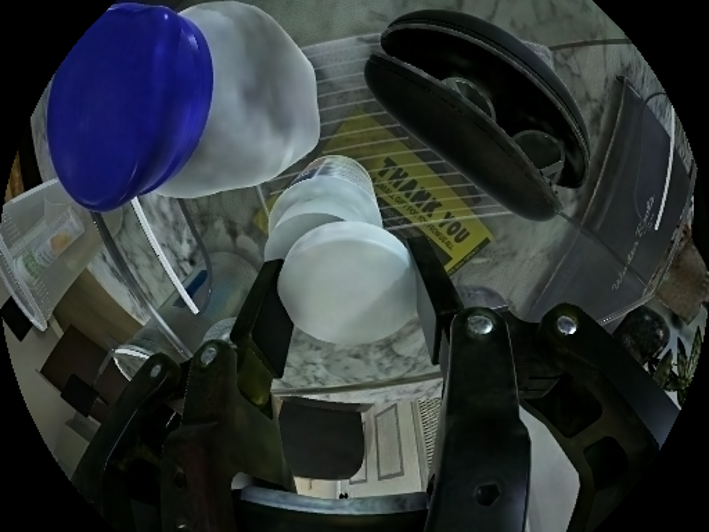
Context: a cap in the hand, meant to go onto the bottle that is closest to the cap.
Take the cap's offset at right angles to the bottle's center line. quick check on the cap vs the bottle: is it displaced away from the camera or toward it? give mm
away from the camera, 2.1 mm
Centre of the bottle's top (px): [317, 265]
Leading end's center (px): [348, 281]
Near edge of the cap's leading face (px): [358, 220]
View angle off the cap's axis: 39 degrees
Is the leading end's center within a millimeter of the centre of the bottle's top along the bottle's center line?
No
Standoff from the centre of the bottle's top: 4.5 mm
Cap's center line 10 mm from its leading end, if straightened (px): [348, 300]
